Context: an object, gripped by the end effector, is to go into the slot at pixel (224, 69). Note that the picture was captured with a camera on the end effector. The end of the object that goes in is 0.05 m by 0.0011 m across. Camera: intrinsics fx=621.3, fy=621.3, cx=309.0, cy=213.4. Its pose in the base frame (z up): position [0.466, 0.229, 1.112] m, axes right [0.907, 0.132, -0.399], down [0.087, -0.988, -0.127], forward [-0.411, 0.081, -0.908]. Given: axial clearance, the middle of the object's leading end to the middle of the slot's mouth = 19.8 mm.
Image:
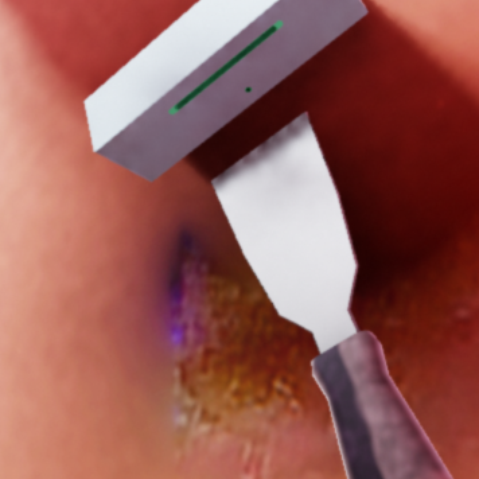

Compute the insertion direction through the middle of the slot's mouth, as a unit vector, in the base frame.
[-0.59, 0.76, -0.27]
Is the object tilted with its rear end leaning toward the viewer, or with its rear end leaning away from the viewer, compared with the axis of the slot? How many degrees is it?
away, 1°
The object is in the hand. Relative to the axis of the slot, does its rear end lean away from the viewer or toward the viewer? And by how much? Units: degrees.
away, 1°
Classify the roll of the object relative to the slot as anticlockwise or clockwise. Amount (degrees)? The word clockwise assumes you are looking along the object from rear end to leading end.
clockwise, 1°
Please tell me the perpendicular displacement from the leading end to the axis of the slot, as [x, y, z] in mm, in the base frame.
[3.1, 11.2, 24.2]
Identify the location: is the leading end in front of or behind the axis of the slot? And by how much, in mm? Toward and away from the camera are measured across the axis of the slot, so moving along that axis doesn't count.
behind, 26.8 mm
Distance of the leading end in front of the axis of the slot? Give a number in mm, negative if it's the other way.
-26.8
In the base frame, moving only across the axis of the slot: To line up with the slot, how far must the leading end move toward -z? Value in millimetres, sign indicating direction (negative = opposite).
-24.2
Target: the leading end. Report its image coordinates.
(257, 147)
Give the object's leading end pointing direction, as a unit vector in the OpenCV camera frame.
[-0.35, -0.77, 0.54]
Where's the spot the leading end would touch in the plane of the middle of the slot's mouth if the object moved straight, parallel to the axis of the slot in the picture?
(244, 114)
